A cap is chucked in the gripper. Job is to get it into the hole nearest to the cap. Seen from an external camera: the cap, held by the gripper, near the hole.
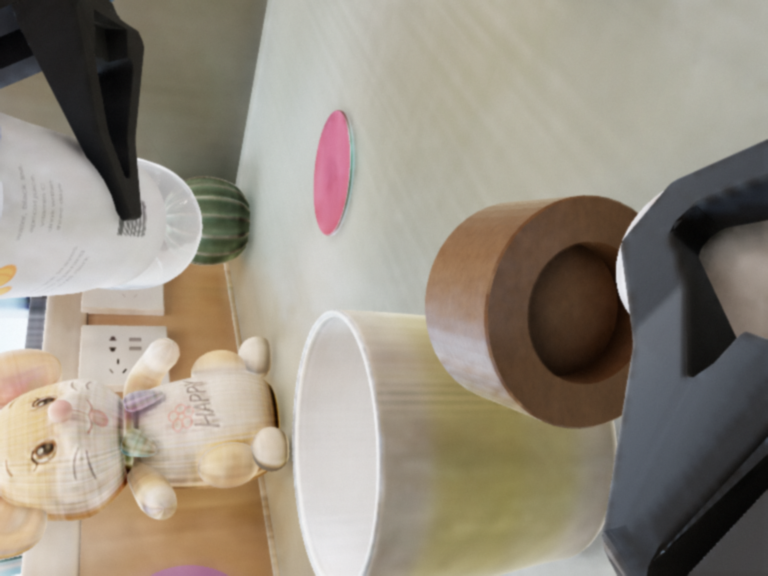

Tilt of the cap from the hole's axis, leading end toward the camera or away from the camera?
away

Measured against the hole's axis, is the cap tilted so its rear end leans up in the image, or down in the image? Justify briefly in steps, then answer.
Leading end at (704, 260)
10 mm back along its center line: (731, 281)
If it were straight, that would be at (750, 262)
The difference has a component of 20.8 px down in the image
At about 6.15 px/mm, that's 20.8 / 6.15 = 3.4 mm
Its rear end leans asin(3.4 / 10) = 20° that way, so its leading end points up in the image
So: down

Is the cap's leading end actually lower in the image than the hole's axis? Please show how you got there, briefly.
Leading end at (704, 260), hole at (589, 313)
Gap along the axis ≈ 37.2 mm
Pushed straight in, it lands at (576, 255)
Its miss has a component of 55.9 px up in the image
Scale that way ≈ 4.49 px/mm
Offset = 55.9 / 4.49 = 12.4 mm
So: no

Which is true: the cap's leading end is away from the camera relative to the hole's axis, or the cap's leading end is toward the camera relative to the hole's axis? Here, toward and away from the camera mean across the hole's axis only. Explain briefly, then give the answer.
Leading end at (704, 260), hole at (589, 313)
Gap along the axis ≈ 37.2 mm
Pushed straight in, it lands at (576, 255)
Its miss has a component of 18.4 px toward the camera
Scale that way ≈ 3.75 px/mm
Offset = 18.4 / 3.75 = 4.9 mm
So: toward

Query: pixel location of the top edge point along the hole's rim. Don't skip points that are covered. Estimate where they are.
(596, 241)

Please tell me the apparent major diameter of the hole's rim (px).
143

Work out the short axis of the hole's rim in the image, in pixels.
118

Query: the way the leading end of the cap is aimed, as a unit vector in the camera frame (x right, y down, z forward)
[-0.04, -0.37, 0.93]

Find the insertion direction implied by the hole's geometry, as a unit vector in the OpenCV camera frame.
[-0.36, -0.06, 0.93]
